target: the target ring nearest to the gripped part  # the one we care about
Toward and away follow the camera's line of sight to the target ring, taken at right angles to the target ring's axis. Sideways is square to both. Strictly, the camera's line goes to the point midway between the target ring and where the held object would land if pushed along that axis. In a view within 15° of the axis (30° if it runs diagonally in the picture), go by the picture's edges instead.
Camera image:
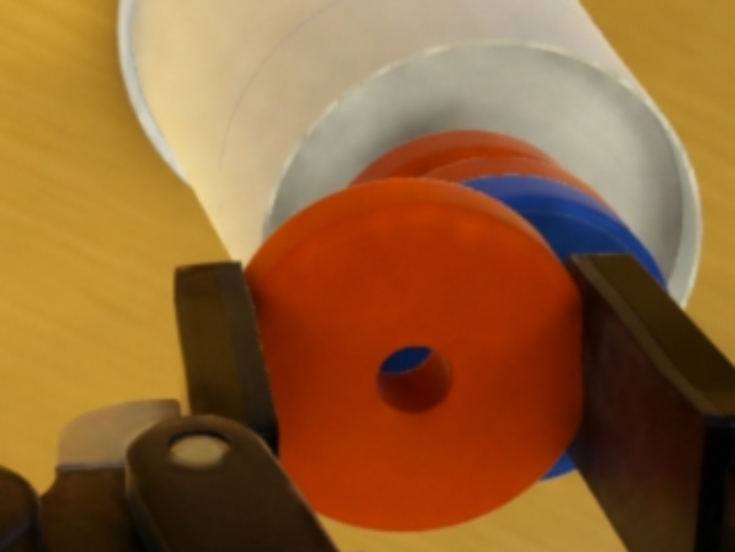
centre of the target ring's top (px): [518, 351]
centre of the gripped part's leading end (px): [395, 335]
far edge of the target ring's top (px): [582, 473]
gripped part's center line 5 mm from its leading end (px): [404, 357]
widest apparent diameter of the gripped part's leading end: 351 px
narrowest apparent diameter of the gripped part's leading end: 309 px
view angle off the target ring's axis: 31.7 deg
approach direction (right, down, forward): [-0.01, -0.29, 0.96]
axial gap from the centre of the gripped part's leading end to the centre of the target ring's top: 12 mm
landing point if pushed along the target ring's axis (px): [374, 288]
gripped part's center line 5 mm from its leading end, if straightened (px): [405, 357]
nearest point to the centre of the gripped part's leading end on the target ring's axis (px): [549, 401]
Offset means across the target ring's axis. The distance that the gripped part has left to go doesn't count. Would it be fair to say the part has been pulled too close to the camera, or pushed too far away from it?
pulled
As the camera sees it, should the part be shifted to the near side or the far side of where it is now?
the far side
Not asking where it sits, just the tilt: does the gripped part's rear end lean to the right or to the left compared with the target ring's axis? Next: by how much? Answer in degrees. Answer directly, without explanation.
0.7 deg left
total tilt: 0.7 deg
